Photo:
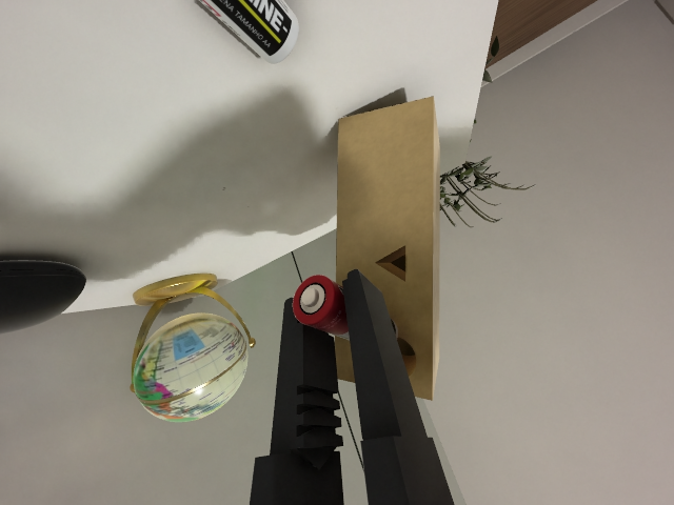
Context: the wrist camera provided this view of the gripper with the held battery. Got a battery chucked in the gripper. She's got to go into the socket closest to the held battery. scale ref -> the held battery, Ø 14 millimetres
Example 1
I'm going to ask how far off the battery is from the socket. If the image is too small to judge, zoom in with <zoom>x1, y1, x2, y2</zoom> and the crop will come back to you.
<zoom>210, 200, 480, 470</zoom>
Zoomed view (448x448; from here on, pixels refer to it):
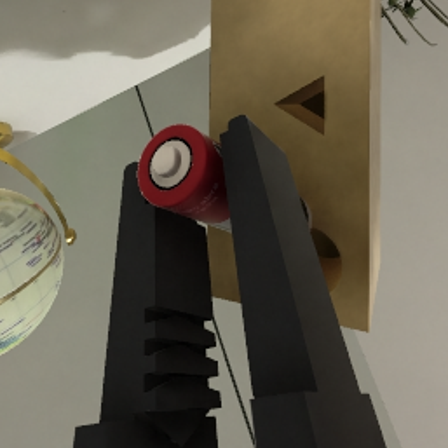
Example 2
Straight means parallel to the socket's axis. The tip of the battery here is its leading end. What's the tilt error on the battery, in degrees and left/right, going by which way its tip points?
9° right
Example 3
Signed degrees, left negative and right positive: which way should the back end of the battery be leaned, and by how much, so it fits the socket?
+9°
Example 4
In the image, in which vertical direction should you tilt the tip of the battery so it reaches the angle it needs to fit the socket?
Up
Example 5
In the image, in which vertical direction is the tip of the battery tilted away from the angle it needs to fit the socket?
Down
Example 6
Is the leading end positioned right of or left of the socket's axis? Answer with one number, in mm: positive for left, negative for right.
3.6
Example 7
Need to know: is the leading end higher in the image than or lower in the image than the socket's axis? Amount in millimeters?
Higher, 11.1 mm
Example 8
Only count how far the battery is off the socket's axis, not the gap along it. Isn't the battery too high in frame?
Yes
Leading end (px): (285, 220)
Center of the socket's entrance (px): (305, 261)
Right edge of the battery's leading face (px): (313, 223)
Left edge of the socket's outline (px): (271, 256)
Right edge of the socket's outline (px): (342, 267)
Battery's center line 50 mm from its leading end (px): (165, 160)
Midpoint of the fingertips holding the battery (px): (205, 162)
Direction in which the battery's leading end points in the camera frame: [0.52, 0.43, 0.74]
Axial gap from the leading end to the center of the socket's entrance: 5.3 mm
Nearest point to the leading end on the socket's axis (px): (300, 268)
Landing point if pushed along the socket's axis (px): (291, 215)
